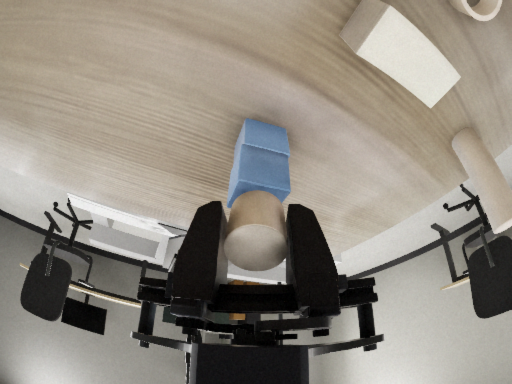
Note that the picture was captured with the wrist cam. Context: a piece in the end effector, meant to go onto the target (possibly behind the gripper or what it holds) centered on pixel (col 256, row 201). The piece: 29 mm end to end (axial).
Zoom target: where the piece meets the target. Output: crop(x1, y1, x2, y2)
crop(180, 130, 340, 290)
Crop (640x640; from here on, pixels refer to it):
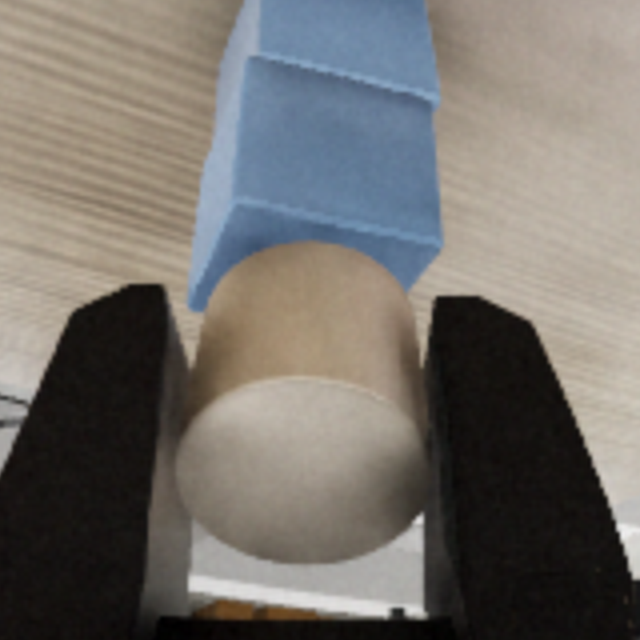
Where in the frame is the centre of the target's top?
(307, 284)
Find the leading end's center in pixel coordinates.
(309, 332)
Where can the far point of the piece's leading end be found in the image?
(307, 414)
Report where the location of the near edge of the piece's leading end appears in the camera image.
(311, 238)
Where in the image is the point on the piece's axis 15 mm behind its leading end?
(306, 401)
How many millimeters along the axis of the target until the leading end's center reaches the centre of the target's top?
7.6 mm
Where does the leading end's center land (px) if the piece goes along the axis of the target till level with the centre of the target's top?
(310, 284)
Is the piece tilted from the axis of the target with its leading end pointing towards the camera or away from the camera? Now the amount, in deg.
26° away
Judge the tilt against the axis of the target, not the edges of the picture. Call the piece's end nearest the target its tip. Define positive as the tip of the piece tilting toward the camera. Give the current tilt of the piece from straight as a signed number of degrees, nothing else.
-26
